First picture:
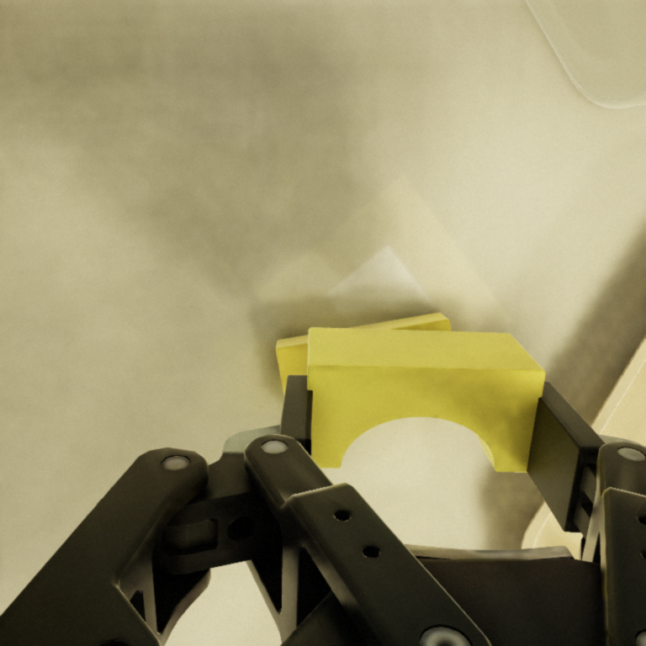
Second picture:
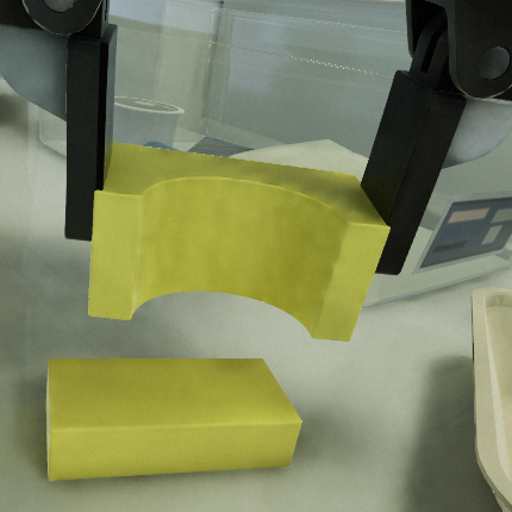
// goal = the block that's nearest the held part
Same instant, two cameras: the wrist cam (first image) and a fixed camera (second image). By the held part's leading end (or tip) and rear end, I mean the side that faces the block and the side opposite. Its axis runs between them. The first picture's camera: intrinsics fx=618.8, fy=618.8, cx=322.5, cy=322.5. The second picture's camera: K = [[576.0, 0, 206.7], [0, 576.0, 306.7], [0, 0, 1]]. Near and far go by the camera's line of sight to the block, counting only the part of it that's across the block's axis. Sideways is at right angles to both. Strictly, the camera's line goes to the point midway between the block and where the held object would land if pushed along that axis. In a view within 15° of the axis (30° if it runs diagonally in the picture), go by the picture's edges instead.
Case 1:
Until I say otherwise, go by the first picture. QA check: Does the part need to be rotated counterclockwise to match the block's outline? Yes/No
Yes
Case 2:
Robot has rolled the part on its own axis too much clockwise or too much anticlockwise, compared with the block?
clockwise
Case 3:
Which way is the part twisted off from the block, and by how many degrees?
Clockwise, 11.3°
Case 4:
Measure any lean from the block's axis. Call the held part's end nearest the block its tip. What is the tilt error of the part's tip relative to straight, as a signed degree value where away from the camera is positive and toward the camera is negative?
-6.1°
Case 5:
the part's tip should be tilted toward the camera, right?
no
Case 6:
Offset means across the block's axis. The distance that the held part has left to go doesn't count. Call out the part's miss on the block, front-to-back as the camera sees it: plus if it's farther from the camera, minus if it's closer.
-1.8 mm
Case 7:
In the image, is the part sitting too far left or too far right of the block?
Right
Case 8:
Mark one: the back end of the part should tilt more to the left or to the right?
right
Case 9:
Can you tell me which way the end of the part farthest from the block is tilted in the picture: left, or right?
Left
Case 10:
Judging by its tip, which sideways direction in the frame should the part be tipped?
Left
